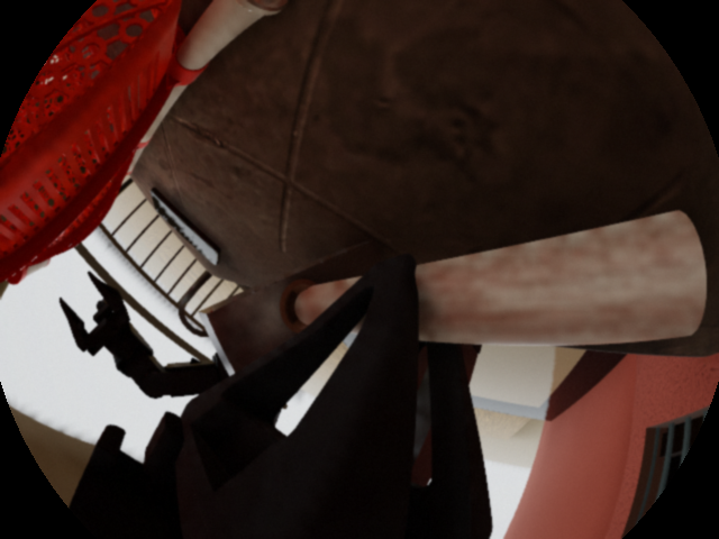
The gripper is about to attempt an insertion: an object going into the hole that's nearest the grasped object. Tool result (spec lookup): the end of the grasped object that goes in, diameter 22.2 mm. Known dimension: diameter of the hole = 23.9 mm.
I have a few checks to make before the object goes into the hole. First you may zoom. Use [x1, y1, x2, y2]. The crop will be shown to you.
[240, 270, 360, 390]
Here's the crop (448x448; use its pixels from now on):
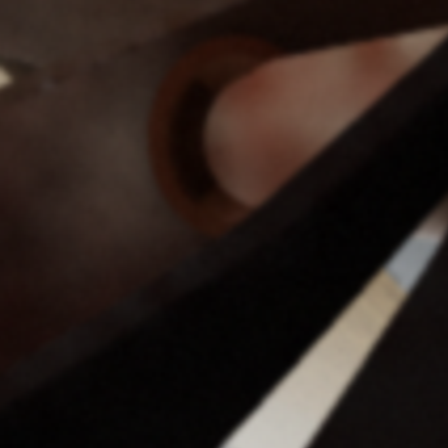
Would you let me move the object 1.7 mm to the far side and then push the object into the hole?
Not yet. That move goes the wrong way. Tilt the object's back end 4° to the far side, pivoting on its leading end. Move the object 1.7 mm to the near side. Then slide it straight in.
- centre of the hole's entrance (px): [242, 138]
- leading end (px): [262, 139]
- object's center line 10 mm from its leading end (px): [296, 139]
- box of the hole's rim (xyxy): [167, 56, 312, 221]
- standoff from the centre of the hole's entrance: 2.7 mm
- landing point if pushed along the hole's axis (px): [253, 139]
